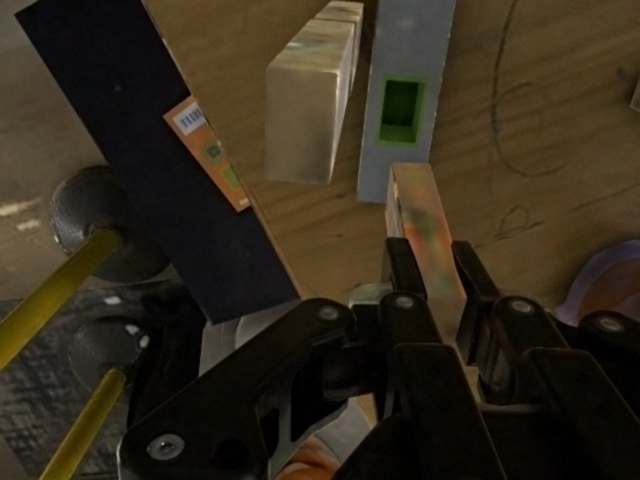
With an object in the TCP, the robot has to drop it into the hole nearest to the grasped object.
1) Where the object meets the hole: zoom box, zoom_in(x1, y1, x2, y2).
zoom_in(270, 40, 550, 320)
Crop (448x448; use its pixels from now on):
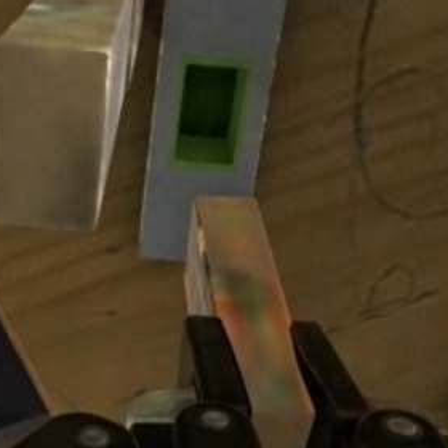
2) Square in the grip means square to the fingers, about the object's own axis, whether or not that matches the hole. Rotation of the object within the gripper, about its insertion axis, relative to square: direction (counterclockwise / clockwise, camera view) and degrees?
counterclockwise, 2°
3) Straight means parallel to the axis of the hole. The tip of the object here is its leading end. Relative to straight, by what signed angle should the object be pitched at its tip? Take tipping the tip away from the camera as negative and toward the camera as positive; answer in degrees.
-9°
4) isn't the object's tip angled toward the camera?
yes
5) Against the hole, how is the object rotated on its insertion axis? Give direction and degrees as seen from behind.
Anticlockwise 2°
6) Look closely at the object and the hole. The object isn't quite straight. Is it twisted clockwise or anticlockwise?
anticlockwise
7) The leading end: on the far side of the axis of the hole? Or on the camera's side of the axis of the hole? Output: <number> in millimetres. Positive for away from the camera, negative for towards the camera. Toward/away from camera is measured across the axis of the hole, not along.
22.4
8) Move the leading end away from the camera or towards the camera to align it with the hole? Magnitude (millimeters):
towards, 22.4 mm
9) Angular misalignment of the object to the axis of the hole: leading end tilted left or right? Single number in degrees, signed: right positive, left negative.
-1
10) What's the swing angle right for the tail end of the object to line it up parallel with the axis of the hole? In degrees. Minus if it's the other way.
-1
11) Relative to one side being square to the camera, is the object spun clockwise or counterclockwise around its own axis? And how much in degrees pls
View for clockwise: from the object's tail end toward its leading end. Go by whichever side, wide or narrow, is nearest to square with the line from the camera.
clockwise, 15 degrees
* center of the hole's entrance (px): x=210, y=115
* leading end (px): x=218, y=239
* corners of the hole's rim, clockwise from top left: x=186, y=63, x=248, y=68, x=232, y=165, x=173, y=159
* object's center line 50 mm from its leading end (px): x=242, y=372
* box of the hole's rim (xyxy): [173, 63, 248, 165]
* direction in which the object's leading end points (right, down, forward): [0.03, -0.61, 0.79]
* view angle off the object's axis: 33 degrees
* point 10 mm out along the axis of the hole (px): x=211, y=126
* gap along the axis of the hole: 31.8 mm
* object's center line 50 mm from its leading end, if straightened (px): x=231, y=339
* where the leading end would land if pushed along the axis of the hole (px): x=212, y=194
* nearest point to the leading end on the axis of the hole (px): x=215, y=151
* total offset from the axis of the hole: 22.5 mm
